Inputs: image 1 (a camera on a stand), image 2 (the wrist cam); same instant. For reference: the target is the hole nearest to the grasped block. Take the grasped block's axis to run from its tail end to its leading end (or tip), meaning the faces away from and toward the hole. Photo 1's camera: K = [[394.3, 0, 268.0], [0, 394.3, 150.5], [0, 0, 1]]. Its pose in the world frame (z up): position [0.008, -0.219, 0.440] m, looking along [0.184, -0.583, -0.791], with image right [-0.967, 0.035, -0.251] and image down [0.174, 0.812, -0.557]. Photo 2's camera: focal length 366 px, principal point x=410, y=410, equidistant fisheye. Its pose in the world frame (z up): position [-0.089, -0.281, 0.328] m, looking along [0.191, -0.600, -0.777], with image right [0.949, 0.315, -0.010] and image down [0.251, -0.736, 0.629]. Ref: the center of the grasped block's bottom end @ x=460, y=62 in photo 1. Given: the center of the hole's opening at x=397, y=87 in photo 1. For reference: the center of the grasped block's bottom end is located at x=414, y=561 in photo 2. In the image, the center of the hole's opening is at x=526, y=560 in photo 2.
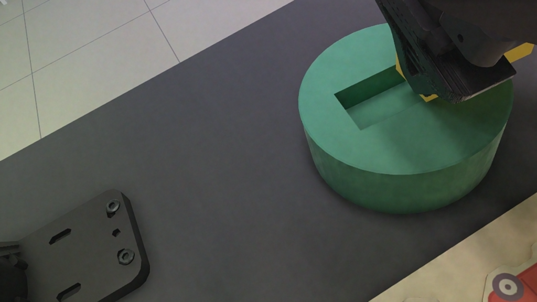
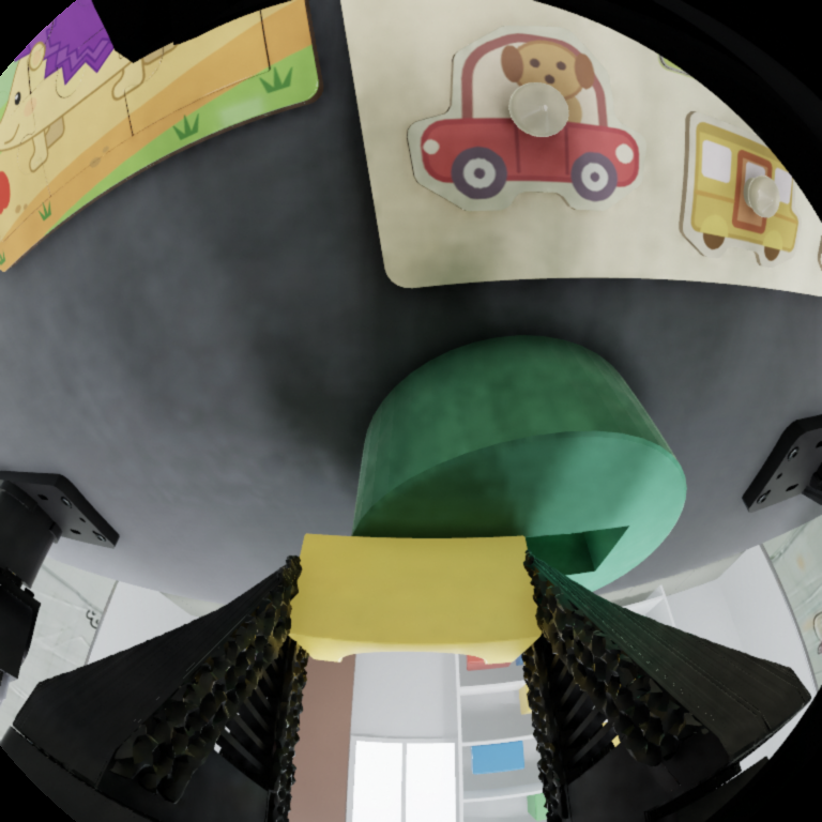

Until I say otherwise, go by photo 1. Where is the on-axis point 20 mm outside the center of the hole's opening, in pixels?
x=397, y=58

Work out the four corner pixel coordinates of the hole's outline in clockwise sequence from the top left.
x=333, y=94, x=431, y=47, x=466, y=79, x=360, y=130

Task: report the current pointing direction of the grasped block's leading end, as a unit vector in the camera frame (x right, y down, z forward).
[0.24, 0.56, 0.79]

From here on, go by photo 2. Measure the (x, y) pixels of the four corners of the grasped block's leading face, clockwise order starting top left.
x=305, y=531, x=524, y=534, x=504, y=578, x=325, y=576

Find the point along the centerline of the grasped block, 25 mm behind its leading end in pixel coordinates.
x=413, y=643

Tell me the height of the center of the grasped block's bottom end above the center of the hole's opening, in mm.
1 mm

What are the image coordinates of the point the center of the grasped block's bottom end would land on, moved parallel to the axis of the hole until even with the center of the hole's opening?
x=414, y=559

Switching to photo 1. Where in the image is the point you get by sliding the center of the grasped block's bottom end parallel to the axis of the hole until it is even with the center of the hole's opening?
x=460, y=63

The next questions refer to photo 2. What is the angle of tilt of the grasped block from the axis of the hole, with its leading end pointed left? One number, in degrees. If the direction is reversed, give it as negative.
0

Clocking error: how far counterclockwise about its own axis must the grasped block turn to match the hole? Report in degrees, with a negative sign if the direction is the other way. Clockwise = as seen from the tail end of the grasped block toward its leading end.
1

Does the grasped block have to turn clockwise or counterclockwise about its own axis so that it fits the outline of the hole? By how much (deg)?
Counterclockwise, 1 degree

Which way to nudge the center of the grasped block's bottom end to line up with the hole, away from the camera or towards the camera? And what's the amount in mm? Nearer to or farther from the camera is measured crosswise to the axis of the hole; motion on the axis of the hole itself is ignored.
Away, 9 mm

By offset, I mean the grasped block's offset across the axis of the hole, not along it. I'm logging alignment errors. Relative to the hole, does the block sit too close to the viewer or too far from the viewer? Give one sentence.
It sits too close to the viewer.
